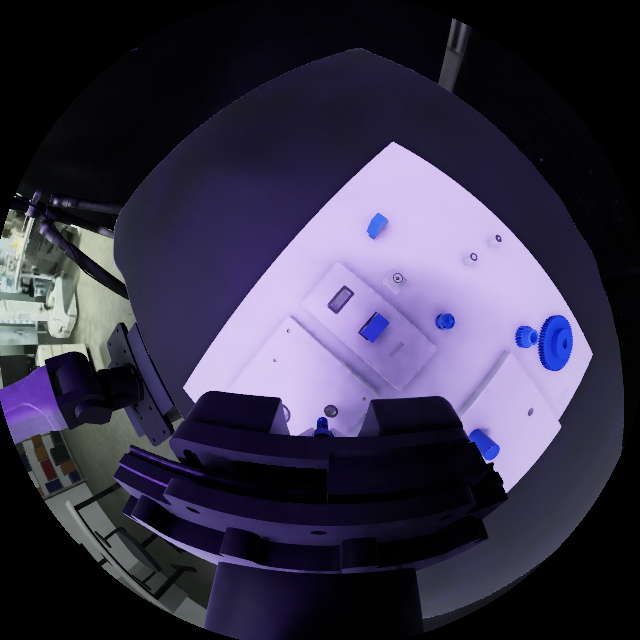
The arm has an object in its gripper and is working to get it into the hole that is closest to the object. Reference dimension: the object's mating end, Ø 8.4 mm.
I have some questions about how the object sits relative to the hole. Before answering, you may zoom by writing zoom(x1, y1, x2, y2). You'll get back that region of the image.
zoom(280, 370, 380, 470)
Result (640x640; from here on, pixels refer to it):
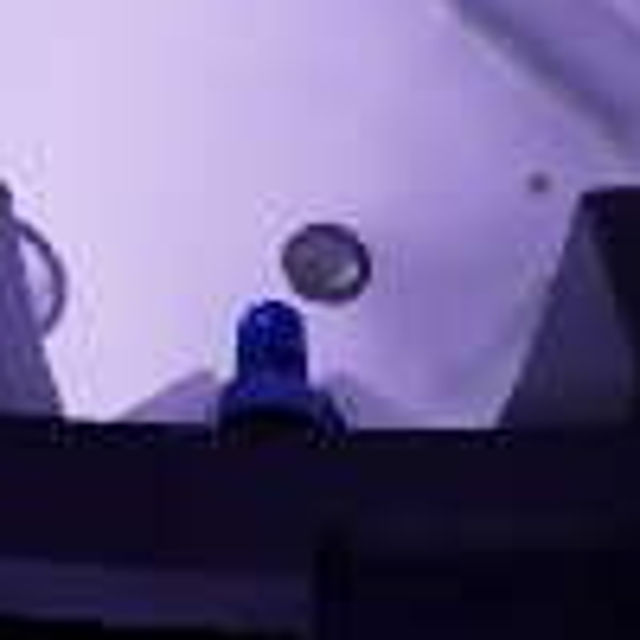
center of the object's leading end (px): (271, 327)
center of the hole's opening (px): (325, 264)
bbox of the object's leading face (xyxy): [237, 298, 305, 356]
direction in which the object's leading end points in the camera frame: [0.02, -0.06, 1.00]
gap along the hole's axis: 28.7 mm
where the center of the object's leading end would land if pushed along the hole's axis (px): (304, 247)
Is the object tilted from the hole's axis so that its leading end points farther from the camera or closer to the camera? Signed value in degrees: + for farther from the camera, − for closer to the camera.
-2
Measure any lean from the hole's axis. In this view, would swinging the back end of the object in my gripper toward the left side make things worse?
No
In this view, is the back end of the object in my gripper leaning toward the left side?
No
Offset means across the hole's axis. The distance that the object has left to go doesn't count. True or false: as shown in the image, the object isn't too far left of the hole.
False
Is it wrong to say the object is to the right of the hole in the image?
Yes
